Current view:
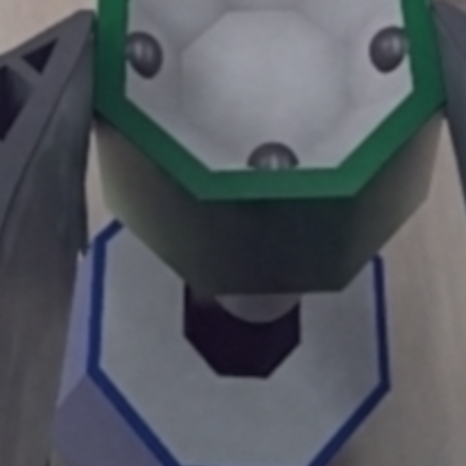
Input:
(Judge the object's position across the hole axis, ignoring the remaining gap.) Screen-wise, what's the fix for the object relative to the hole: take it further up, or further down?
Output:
Take it further down on the screen.

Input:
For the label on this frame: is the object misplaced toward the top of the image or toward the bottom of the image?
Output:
Top

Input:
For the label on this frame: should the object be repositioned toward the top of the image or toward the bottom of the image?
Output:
Bottom

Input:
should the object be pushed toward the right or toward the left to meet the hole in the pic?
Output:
toward the right

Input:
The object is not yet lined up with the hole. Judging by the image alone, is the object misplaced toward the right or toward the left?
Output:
Toward the left

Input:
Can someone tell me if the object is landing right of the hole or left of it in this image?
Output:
It's landing left of it.

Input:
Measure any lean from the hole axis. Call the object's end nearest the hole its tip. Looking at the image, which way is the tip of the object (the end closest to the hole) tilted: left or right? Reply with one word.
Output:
right

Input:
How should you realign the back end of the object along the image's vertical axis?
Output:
Tilt it down

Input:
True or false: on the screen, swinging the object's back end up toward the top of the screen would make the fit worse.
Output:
True
